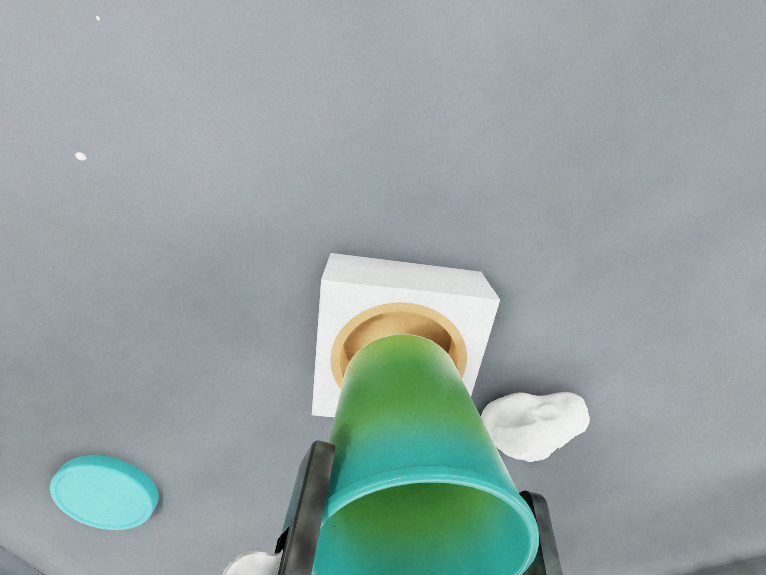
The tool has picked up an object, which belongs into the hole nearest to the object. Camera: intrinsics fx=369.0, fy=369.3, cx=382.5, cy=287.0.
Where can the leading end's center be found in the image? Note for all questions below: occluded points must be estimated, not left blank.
(400, 379)
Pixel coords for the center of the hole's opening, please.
(398, 363)
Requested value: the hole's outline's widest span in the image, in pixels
117 px
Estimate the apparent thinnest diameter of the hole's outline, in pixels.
96 px
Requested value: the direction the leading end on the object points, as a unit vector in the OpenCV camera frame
[-0.03, -0.43, 0.90]
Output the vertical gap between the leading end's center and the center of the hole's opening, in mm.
15.9 mm
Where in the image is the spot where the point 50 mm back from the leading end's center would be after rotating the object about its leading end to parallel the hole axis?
(407, 474)
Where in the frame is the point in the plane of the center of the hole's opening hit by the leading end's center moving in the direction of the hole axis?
(398, 359)
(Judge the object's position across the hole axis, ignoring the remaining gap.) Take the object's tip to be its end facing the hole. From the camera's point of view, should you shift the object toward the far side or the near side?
The far side
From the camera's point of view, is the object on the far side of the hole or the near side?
The near side
